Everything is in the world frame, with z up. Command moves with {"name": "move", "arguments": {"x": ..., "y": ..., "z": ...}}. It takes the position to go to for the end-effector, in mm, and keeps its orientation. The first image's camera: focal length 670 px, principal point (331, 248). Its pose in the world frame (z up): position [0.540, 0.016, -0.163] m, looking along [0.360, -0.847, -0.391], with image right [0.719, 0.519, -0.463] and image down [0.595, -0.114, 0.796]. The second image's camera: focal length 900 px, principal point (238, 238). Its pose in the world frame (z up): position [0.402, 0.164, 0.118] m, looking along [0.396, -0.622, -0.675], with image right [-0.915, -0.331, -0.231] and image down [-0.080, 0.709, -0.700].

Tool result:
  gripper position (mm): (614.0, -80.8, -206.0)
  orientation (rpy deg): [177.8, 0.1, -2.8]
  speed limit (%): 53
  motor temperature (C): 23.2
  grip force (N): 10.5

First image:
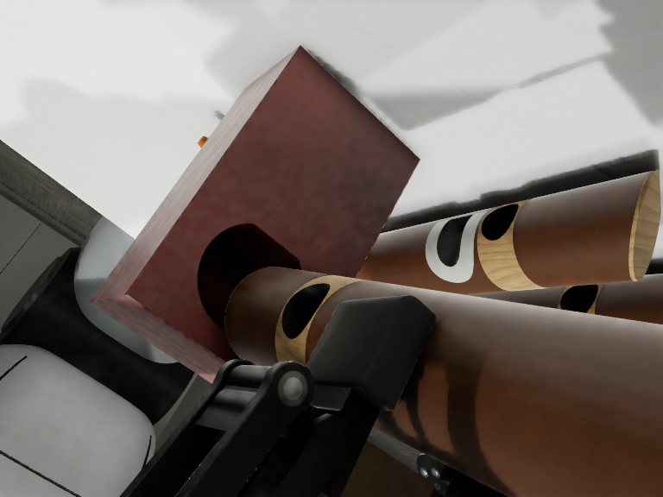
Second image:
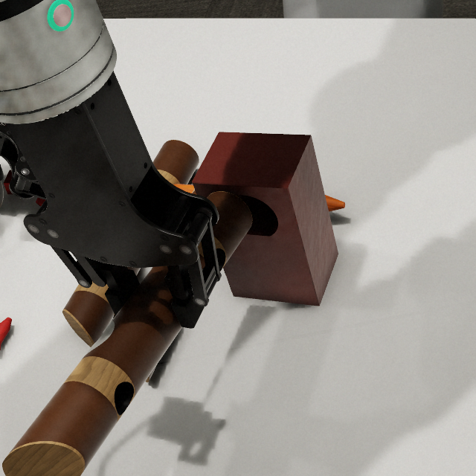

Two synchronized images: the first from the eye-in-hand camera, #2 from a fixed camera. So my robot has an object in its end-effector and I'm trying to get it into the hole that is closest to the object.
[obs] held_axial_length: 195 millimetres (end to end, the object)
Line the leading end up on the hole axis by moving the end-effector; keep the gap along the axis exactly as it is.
{"name": "move", "arguments": {"x": 604.0, "y": -80.8, "z": -212.7}}
